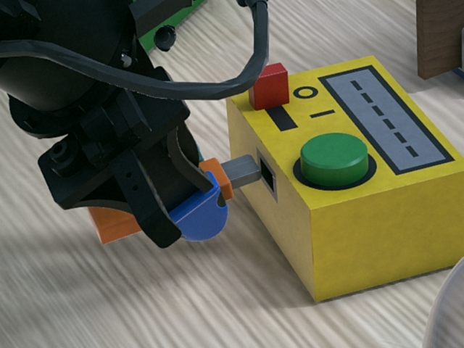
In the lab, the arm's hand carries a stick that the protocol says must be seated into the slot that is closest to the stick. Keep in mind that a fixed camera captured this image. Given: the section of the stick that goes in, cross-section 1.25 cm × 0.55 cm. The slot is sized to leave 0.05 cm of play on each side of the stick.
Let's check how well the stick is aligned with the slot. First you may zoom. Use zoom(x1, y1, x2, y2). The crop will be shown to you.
zoom(190, 110, 290, 210)
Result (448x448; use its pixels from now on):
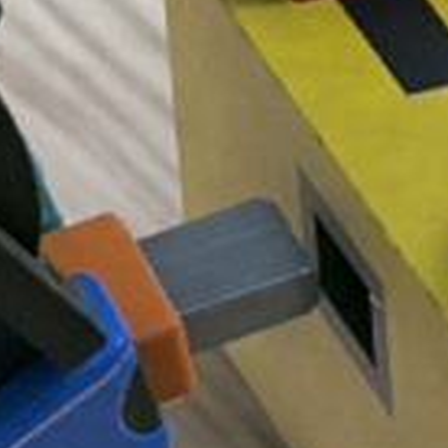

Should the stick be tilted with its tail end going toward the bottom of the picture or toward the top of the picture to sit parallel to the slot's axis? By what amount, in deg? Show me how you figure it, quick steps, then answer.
Leading end at (298, 249)
10 mm back along its center line: (198, 285)
If it were straight, that would be at (197, 274)
The difference has a component of 10.6 px toward the bottom of the picture
At about 10.78 px/mm, that's 10.6 / 10.78 = 1.0 mm
Its tail end leans asin(1.0 / 10) = 6° that way, so its leading end points toward the top of the picture
Answer: Up, 6 degrees

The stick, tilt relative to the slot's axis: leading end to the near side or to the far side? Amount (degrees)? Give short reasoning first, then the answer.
If it were straight, the stick would be seen about 76° from end-on
It's seen about 80° from end-on
Its tail end leans 80 - 76 = 4° to the far side, so its leading end points to the near side
Answer: Near side, 4 degrees

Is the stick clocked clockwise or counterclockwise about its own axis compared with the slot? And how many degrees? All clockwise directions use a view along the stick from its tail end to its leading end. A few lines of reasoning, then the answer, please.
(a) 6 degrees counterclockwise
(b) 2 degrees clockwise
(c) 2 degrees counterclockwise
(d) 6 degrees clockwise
Across its leading end, its midline runs from (294, 227) to (303, 272)
Matched to the slot, that would run from (293, 225) to (304, 273)
So it's rolled about 6° clockwise
Answer: d

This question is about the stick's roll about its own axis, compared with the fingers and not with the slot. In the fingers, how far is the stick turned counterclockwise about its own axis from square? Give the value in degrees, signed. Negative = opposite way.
2

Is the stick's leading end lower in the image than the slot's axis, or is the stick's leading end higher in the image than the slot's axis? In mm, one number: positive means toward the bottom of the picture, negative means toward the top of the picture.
-4.6

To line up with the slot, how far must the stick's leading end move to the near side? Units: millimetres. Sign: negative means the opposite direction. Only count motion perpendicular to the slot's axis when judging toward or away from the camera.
-0.6
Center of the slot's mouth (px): (344, 289)
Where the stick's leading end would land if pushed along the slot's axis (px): (334, 240)
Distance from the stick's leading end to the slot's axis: 4.7 mm
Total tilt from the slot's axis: 7 degrees
